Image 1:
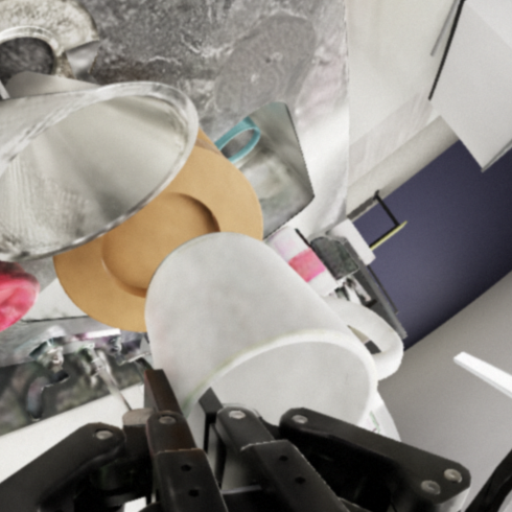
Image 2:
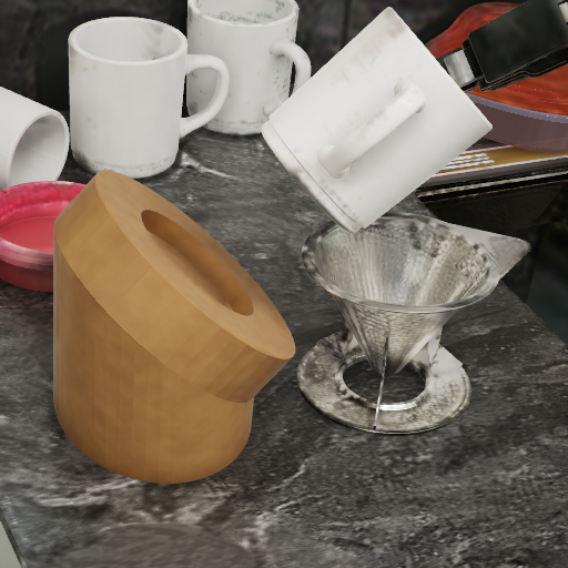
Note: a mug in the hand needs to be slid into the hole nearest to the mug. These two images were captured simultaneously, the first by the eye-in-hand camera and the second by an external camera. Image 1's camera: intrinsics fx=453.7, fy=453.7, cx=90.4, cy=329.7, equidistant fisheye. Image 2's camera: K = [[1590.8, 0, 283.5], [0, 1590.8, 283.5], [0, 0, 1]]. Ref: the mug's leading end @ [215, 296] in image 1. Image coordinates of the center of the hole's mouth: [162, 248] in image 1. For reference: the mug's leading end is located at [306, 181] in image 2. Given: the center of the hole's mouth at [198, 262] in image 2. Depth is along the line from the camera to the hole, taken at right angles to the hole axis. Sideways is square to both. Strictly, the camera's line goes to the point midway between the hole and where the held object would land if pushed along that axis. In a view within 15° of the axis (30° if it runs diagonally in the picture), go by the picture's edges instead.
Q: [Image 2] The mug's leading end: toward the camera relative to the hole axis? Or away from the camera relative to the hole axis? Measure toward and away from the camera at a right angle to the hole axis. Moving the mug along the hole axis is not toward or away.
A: toward
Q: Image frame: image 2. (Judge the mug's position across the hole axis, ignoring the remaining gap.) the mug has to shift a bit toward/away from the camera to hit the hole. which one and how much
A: away, 11.6 mm
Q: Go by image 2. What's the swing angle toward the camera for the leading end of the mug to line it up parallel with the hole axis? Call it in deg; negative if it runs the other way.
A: -2.3
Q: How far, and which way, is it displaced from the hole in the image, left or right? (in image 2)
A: 12.1 mm right
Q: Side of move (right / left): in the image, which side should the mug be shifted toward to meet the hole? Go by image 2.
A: Left
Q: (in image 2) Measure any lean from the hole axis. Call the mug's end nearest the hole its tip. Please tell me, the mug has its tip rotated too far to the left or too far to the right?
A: Too far to the left.
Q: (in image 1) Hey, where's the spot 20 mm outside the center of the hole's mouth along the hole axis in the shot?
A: [170, 265]
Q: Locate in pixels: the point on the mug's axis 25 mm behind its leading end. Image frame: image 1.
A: [229, 324]
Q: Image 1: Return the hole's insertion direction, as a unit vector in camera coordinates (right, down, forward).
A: [-0.10, -0.64, 0.76]
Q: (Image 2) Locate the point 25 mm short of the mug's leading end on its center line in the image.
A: [343, 149]
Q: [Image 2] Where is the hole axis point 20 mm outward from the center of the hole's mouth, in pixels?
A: [223, 235]
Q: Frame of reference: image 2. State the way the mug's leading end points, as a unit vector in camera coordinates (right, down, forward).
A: [-0.75, 0.64, 0.16]
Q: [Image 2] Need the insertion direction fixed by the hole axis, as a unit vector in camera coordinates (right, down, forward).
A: [-0.68, 0.71, 0.21]
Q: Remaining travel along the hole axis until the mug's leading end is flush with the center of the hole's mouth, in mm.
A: 72.7 mm
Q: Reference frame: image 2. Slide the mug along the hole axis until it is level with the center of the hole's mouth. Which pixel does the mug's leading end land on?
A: [211, 281]
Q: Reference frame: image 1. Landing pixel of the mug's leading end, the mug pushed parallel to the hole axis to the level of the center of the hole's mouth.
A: [179, 229]
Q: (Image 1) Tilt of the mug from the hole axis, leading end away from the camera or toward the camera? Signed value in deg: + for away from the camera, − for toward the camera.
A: 6.1
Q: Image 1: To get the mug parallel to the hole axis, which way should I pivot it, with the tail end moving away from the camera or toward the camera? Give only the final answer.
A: away
